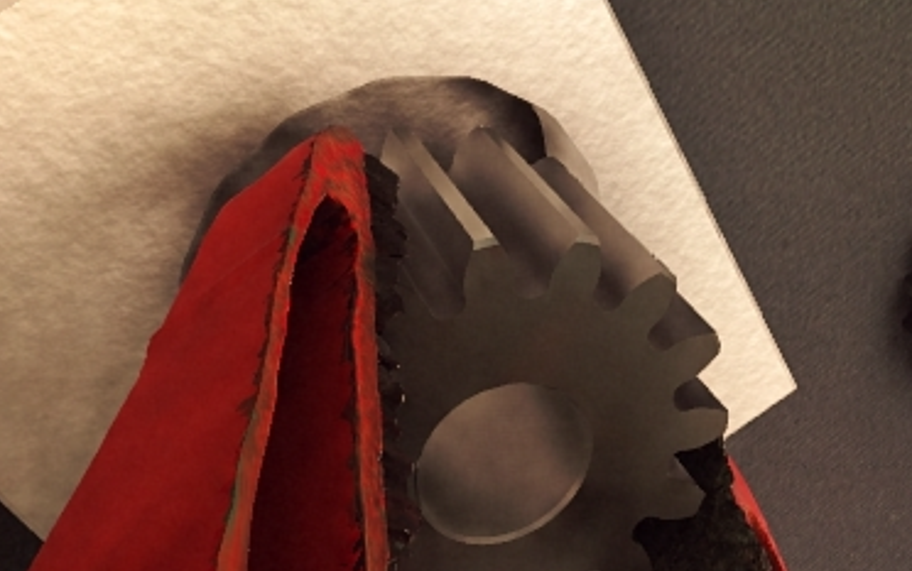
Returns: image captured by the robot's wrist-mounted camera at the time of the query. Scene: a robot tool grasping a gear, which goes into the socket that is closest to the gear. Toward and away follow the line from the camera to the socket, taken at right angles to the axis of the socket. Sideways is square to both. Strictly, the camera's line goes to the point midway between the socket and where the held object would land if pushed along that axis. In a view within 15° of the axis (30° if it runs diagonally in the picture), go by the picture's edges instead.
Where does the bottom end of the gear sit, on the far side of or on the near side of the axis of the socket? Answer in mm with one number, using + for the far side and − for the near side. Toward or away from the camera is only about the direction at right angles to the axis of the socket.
+3

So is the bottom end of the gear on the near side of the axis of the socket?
No

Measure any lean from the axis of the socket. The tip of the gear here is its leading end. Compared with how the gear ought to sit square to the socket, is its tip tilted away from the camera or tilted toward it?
Away from the camera

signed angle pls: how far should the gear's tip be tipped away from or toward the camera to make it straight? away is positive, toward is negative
-3°

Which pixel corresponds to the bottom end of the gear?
[419, 317]

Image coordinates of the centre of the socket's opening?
[404, 281]

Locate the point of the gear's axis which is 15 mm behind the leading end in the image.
[466, 398]

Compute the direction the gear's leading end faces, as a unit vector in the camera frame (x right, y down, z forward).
[-0.32, -0.34, 0.88]

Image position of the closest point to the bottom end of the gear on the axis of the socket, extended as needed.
[411, 294]

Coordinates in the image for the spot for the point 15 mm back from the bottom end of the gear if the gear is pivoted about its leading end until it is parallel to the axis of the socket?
[469, 403]

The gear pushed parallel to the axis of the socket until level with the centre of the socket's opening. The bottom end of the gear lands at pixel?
[412, 304]
